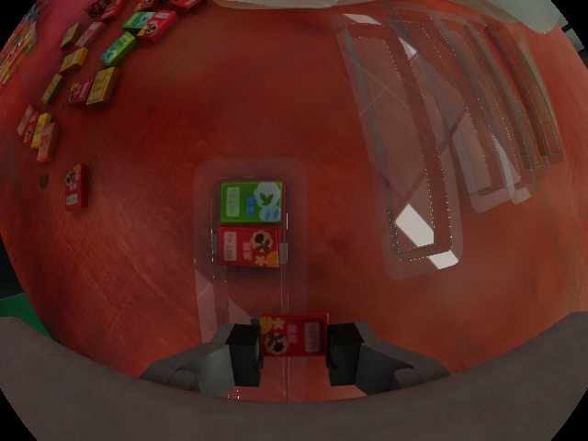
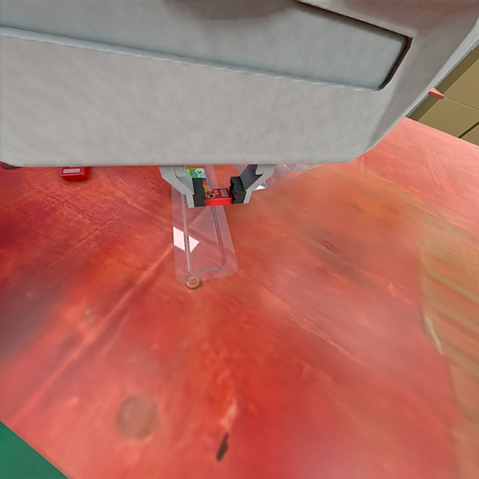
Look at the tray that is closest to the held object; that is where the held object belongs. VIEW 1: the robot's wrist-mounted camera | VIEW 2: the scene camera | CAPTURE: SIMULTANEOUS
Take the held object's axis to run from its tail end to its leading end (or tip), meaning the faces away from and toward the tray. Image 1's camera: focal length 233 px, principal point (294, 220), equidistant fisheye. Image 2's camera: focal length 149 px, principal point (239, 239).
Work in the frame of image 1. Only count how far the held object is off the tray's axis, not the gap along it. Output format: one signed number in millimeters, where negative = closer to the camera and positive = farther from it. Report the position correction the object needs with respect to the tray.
3.5
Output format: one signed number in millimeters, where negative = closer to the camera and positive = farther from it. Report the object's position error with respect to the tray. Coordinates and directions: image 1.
-3.5
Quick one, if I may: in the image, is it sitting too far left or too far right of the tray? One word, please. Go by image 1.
right
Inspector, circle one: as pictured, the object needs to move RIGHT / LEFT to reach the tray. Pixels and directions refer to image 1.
Left
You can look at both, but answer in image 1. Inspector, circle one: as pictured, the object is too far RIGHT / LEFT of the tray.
Right
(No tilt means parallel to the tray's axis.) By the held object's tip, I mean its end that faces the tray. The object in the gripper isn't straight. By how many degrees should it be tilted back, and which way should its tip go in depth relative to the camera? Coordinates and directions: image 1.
10°, tip toward the camera
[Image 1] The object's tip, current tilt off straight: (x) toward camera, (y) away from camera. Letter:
y
